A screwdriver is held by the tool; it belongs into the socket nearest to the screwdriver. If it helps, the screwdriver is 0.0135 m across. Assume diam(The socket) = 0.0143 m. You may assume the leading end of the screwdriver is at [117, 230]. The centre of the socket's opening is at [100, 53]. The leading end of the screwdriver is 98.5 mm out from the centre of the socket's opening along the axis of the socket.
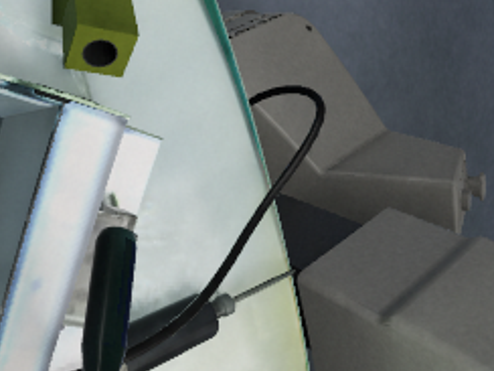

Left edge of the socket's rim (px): [83, 55]
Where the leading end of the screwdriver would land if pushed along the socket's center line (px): [98, 48]
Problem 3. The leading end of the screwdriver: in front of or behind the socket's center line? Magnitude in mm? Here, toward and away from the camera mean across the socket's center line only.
In front, 3.2 mm
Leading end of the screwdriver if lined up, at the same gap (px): [119, 236]
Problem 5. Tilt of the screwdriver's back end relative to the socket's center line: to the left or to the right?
Left
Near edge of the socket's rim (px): [98, 40]
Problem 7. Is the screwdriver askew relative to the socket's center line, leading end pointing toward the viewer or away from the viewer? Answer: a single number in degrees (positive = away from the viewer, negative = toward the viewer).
-8
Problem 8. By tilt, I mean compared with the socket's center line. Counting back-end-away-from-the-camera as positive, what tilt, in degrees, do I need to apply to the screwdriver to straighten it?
-8 degrees
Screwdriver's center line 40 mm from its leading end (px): [103, 349]
